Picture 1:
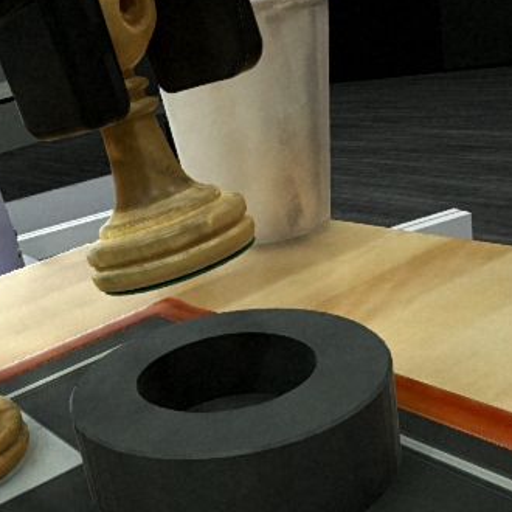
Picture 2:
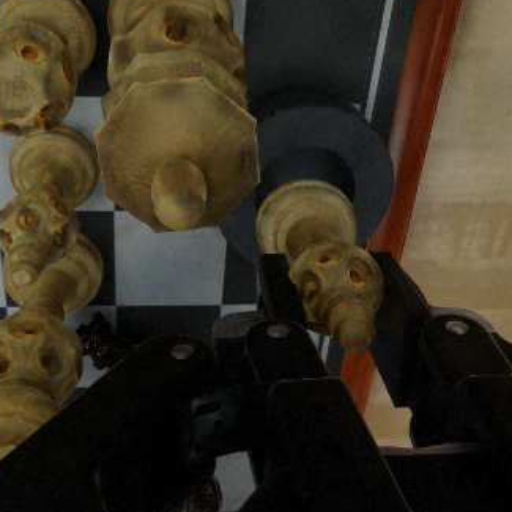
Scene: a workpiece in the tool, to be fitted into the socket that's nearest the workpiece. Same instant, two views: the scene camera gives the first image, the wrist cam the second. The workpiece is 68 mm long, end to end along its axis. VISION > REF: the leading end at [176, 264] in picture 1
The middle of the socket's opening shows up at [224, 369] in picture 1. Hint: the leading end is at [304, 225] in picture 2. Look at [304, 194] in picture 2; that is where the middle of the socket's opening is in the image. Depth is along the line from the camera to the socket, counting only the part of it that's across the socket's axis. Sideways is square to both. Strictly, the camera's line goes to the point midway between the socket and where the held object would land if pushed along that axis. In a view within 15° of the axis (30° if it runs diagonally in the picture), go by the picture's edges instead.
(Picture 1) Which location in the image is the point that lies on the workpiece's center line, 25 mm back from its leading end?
[126, 123]
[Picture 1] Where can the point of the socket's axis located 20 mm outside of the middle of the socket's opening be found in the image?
[206, 267]
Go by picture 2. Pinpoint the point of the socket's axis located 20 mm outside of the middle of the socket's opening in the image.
[319, 224]
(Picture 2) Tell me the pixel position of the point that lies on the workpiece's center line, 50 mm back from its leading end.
[340, 302]
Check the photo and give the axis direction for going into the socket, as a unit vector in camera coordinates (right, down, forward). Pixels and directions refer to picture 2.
[-0.11, -0.52, 0.85]
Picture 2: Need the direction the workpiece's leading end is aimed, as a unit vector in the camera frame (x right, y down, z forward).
[-0.04, -0.38, 0.92]
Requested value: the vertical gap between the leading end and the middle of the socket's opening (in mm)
22.2 mm
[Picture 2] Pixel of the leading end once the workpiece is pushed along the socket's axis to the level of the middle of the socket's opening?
[288, 191]
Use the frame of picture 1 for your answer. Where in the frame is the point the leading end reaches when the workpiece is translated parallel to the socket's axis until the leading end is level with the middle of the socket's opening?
[198, 379]
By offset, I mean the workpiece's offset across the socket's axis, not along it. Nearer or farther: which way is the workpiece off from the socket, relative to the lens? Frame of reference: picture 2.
Nearer
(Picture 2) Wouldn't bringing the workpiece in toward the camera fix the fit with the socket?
No
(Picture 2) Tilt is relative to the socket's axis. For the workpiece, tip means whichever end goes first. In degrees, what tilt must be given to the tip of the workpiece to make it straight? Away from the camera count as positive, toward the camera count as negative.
-10°
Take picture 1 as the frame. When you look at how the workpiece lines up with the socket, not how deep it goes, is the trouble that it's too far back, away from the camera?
No
